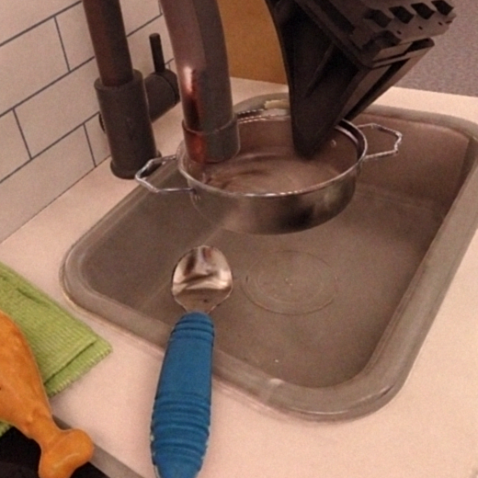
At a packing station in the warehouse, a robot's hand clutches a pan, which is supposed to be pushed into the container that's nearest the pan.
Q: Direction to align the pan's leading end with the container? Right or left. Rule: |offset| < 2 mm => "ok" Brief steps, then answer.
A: Lower end at [270, 193], container at [285, 198]
Gap along the axis ≈ 3.6 mm
Pushed straight in, it lands at [270, 198]
Its miss has a component of 14.9 px left
Scale that way ≈ 1.79 px/mm
Offset = 14.9 / 1.79 = 8.3 mm
So: right
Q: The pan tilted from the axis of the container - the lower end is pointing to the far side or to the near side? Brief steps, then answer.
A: If it were straight, the pan would be seen about 53° from end-on
It's seen about 58° from end-on
Its top leans 58 - 53 = 5° to the far side, so its lower end points to the near side
So: near side
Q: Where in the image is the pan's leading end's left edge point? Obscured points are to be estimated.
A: [196, 197]
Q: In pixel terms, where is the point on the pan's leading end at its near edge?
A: [271, 237]
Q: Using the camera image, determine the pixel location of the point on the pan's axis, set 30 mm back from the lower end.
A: [267, 147]
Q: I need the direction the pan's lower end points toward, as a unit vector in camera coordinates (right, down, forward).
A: [0.18, 0.85, 0.50]
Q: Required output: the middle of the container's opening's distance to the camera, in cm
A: 33.9 cm
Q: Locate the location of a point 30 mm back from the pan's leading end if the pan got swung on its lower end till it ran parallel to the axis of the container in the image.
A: [267, 149]
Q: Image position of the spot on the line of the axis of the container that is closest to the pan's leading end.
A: [285, 193]
